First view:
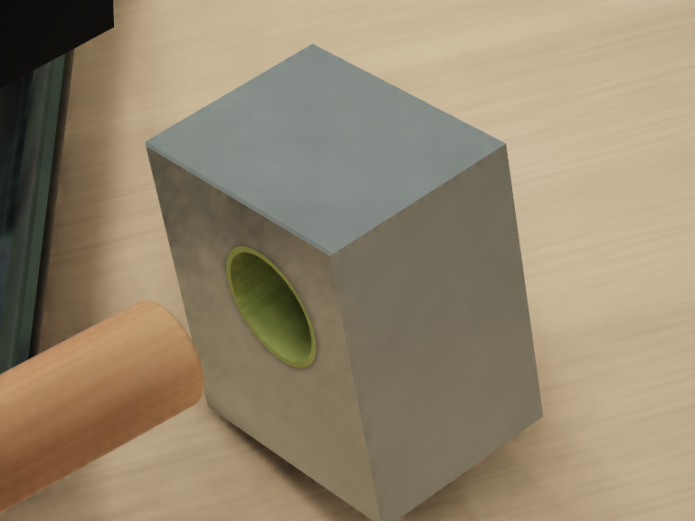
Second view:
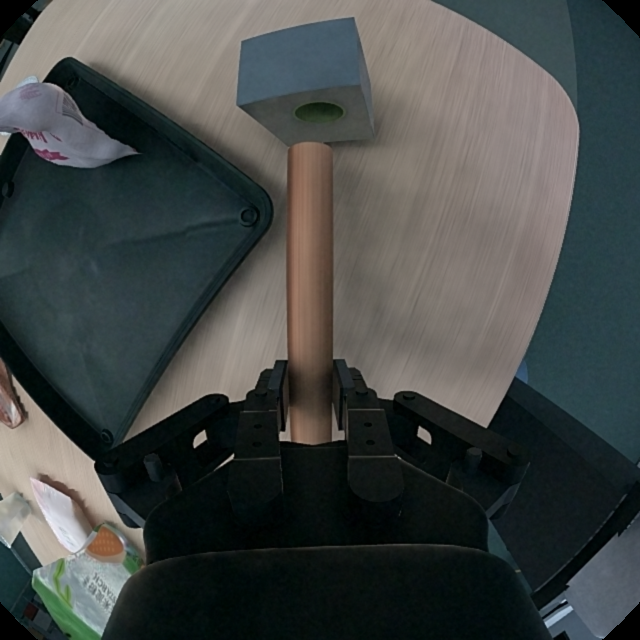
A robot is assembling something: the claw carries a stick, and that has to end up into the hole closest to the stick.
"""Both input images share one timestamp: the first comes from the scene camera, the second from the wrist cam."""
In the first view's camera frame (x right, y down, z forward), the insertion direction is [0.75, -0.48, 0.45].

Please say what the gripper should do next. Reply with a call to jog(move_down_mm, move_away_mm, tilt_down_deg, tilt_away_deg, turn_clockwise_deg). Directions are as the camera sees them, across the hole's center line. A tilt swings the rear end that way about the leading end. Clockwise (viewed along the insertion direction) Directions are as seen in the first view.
jog(3.3, -4.1, 4, 4, 0)
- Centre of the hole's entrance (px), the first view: (270, 307)
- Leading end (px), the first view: (171, 351)
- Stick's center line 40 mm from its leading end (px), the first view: (4, 440)
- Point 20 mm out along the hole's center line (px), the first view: (192, 357)
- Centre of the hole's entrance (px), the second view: (319, 113)
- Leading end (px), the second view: (310, 150)
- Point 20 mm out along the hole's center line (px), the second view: (320, 146)
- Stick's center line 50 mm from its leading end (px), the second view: (309, 242)
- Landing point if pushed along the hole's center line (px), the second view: (309, 114)
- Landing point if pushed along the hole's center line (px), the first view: (254, 298)
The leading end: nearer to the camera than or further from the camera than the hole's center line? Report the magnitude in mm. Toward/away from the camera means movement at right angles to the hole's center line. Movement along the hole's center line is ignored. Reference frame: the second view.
Further, 2 mm
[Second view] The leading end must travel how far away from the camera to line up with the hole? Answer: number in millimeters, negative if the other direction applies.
-2
